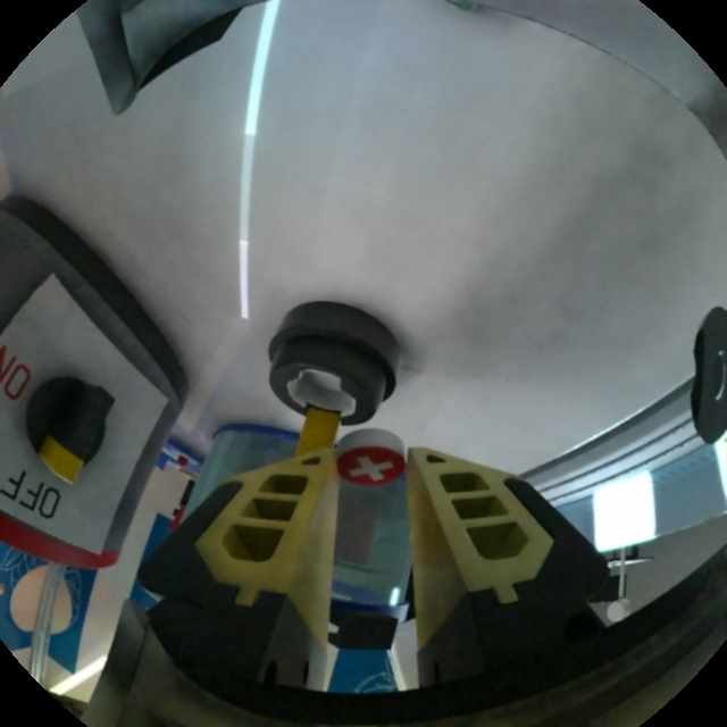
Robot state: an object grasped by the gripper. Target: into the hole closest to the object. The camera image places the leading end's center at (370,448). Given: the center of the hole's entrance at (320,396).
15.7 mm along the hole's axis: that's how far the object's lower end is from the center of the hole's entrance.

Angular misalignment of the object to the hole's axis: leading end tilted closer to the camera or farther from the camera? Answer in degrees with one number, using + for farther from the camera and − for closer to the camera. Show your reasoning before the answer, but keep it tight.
Leading end at (370,448)
10 mm back along its center line: (370,474)
If it were straight, that would be at (363,476)
The difference has a component of 2.8 px closer to the camera
At about 0.97 px/mm, that's 2.8 / 0.97 = 2.9 mm
Its tail end leans asin(2.9 / 10) = 17° that way, so its leading end points farther from the camera
=> 17

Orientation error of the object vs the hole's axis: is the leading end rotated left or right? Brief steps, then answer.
Leading end at (370,448)
10 mm back along its center line: (370,474)
If it were straight, that would be at (363,476)
The difference has a component of 5.2 px right
At about 3.19 px/mm, that's 5.2 / 3.19 = 1.6 mm
Its tail end leans asin(1.6 / 10) = 9° that way, so its leading end points left
=> Left

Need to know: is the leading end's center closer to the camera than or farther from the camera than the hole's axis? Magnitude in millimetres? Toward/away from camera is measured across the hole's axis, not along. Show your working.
Leading end at (370,448), hole at (320,396)
Gap along the axis ≈ 15.7 mm
Pushed straight in, it lands at (379,408)
Its miss has a component of 5.9 px closer to the camera
Scale that way ≈ 1.34 px/mm
Offset = 5.9 / 1.34 = 4.4 mm
=> Closer, 4.4 mm

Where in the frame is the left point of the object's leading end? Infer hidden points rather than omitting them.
(337,443)

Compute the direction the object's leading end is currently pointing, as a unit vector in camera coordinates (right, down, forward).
[0.00, -0.62, 0.78]
